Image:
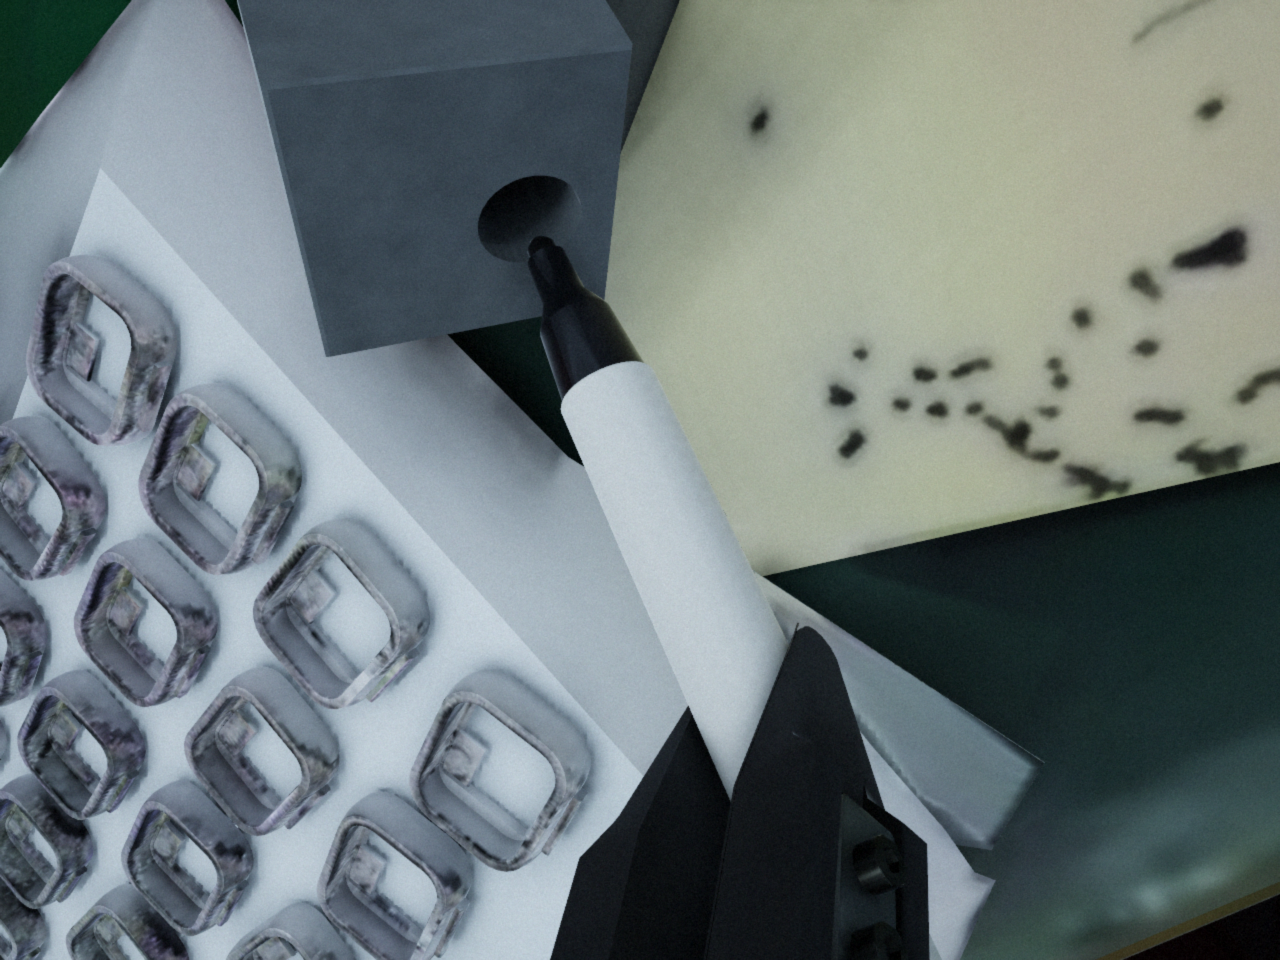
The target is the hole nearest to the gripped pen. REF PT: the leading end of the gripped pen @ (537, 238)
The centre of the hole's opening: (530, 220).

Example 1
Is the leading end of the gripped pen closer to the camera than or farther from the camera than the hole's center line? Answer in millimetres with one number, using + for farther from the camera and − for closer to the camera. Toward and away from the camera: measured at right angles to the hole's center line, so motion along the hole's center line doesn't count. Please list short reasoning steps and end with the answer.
Leading end at (537, 238), hole at (530, 220)
Gap along the axis ≈ 0.9 mm
Pushed straight in, it lands at (535, 235)
Its miss has a component of 15.4 px farther from the camera
Scale that way ≈ 4.23 px/mm
Offset = 15.4 / 4.23 = 3.6 mm
Answer: 3.6
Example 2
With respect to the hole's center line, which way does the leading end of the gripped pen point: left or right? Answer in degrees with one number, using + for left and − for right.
0
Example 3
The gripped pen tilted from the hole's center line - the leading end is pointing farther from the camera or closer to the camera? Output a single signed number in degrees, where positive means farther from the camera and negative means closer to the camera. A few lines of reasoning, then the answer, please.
If it were straight, the gripped pen would be seen about 45° from end-on
It's seen about 55° from end-on
Its rear end leans 55 - 45 = 10° farther from the camera, so its leading end points closer to the camera
Answer: -10
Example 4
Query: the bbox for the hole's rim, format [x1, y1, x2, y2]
[477, 175, 581, 262]
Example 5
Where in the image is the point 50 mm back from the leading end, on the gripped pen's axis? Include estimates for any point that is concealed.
(648, 479)
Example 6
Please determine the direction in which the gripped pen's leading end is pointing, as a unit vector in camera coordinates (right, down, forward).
[-0.39, -0.86, 0.33]
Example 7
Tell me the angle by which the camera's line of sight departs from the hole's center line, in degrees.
43 deg
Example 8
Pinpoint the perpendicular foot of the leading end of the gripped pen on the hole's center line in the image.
(532, 224)
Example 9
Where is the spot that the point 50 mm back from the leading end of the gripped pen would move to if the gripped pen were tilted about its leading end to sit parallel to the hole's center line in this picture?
(635, 457)
